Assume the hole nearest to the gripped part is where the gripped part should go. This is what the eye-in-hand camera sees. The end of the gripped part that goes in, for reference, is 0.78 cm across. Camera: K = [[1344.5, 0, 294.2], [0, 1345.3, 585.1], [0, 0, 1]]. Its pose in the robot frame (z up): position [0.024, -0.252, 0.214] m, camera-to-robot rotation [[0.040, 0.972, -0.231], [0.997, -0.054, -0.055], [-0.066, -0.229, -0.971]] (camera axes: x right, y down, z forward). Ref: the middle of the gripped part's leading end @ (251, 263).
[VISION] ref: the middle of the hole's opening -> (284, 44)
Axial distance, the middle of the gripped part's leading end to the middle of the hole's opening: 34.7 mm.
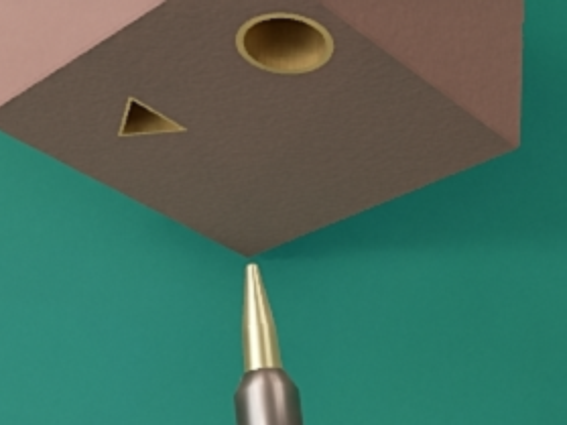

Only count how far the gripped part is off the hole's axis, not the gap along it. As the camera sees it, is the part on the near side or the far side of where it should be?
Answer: the near side
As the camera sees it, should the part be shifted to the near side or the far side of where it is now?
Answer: the far side
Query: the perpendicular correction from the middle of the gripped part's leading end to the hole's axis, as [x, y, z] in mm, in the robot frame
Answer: [0.1, 1.1, -7.4]
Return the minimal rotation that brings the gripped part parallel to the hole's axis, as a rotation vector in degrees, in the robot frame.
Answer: [0, -5, -10]
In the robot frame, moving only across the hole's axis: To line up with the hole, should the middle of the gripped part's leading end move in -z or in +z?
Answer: -z
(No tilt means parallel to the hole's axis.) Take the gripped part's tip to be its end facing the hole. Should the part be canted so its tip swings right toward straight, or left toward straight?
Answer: Right
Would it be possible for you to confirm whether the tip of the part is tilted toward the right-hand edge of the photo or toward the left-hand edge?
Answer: It is tilted toward the left-hand edge.
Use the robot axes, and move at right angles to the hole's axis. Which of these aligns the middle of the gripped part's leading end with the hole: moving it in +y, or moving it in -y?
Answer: +y
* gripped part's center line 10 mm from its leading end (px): (260, 343)
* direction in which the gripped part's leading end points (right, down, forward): [-0.11, -0.98, 0.15]
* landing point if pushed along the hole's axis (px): (271, 7)
